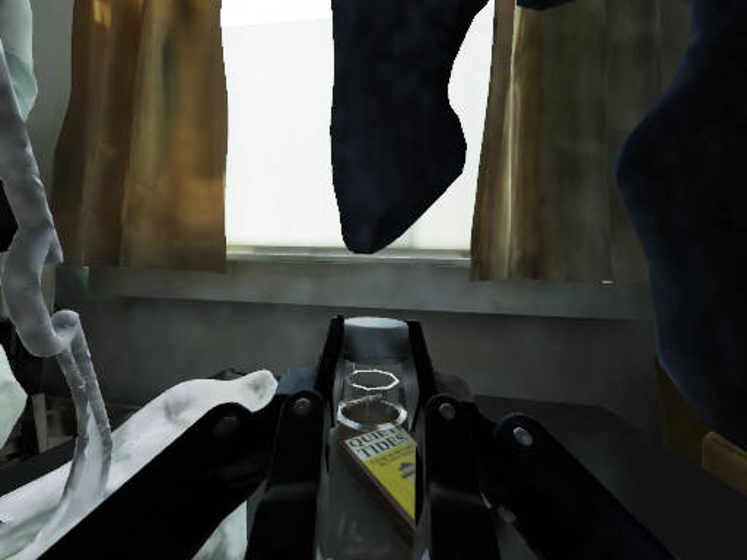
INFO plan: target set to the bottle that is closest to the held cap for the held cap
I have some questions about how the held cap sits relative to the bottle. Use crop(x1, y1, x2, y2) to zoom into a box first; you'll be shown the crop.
crop(300, 280, 450, 430)
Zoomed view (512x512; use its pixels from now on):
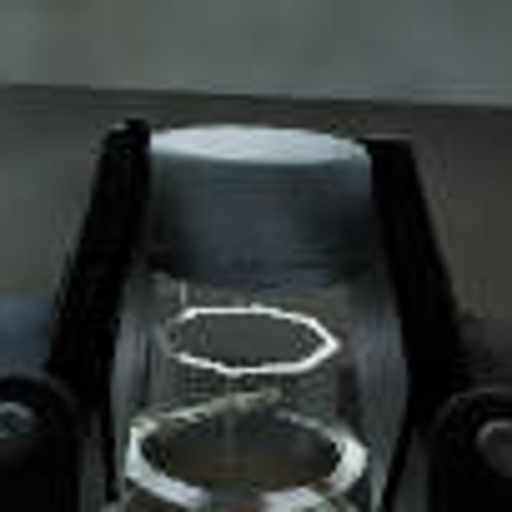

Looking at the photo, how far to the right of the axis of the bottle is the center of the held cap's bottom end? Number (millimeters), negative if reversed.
+0.6

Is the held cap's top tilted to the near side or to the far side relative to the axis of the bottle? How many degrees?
1° to the near side

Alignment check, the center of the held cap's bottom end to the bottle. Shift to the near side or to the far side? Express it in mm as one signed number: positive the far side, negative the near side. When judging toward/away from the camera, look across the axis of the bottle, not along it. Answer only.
+0.2

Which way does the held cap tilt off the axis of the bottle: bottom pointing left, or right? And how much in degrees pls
0°
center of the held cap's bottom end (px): (253, 255)
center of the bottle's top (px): (245, 336)
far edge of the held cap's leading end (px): (254, 226)
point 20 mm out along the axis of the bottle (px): (252, 176)
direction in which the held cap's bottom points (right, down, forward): [-0.05, 1.00, -0.01]
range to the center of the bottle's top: 11.6 cm
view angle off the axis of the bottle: 70°
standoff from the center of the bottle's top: 10.2 mm
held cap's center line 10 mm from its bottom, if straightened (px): (257, 174)
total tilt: 1°
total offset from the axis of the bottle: 0.6 mm
